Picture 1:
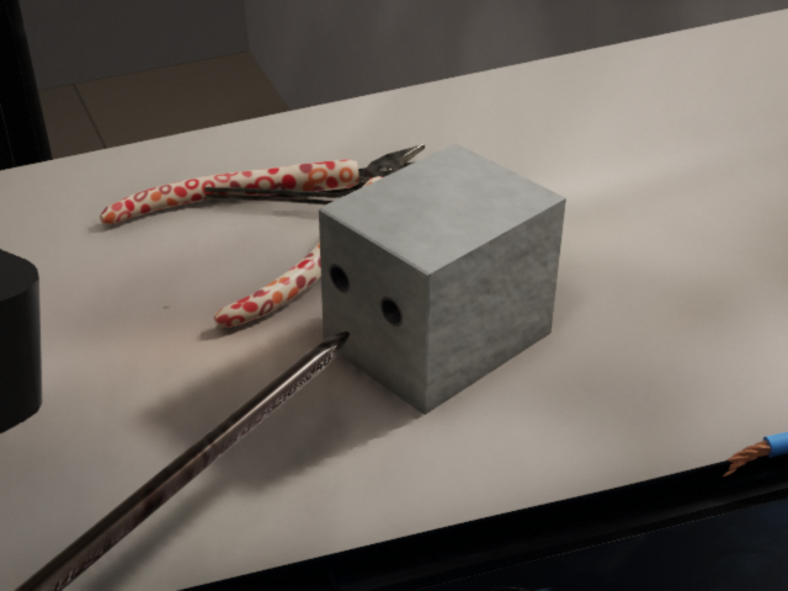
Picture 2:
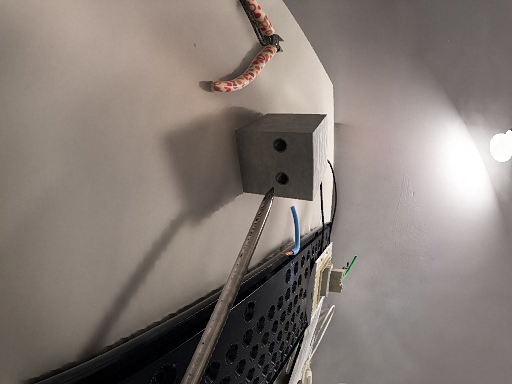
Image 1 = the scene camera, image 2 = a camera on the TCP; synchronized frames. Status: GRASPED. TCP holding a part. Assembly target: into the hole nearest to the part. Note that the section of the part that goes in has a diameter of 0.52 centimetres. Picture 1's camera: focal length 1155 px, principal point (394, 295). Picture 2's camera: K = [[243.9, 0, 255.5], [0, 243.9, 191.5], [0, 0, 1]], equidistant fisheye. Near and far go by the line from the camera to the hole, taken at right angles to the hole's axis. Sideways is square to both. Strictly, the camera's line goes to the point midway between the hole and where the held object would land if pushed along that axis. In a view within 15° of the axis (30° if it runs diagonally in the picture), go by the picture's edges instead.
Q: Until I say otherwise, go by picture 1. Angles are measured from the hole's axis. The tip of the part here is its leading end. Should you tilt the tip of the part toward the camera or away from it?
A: toward
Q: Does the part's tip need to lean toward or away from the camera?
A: It needs to lean toward the camera.
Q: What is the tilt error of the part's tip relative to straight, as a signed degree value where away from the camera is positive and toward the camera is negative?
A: +12.0°
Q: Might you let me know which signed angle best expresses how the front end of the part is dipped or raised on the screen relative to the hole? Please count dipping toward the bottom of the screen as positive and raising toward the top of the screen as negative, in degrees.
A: -7.6°
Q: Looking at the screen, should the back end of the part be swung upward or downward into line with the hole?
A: upward
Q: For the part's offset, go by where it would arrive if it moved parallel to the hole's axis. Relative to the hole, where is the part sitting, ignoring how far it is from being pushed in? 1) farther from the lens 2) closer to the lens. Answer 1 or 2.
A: 1
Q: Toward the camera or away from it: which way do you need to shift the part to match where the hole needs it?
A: Toward
